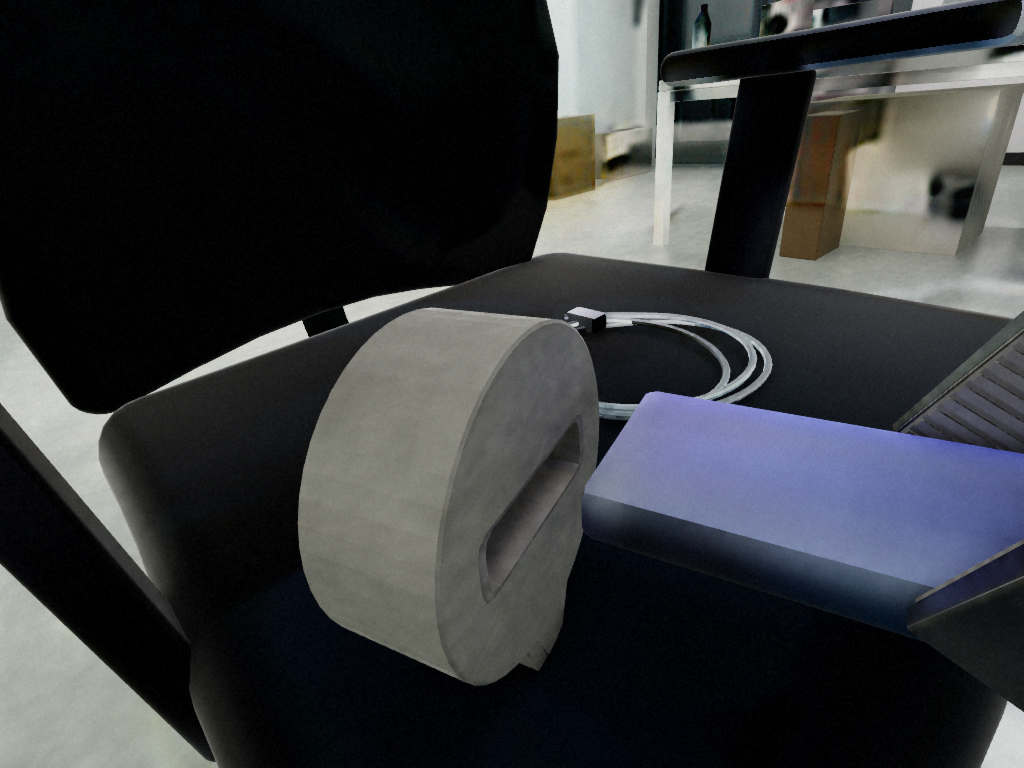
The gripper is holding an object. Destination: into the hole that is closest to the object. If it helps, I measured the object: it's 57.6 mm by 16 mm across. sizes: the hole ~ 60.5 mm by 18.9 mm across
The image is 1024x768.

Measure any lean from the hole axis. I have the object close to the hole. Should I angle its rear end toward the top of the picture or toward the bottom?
Top
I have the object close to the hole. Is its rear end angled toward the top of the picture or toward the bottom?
Bottom
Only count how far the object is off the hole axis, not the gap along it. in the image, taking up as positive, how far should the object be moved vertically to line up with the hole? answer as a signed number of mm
-16.5 mm
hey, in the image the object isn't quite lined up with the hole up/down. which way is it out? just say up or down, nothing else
up
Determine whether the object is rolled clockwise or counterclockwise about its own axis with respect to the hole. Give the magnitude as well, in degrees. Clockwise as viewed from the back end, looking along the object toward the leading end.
0 deg
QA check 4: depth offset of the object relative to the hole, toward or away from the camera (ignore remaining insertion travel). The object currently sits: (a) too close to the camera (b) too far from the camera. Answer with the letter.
b
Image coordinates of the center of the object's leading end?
[615, 453]
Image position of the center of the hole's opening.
[540, 496]
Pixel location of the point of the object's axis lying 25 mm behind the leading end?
[706, 474]
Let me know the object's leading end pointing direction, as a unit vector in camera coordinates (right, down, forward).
[-0.87, -0.16, 0.46]
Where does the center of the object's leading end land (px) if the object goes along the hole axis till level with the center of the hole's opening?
[558, 441]
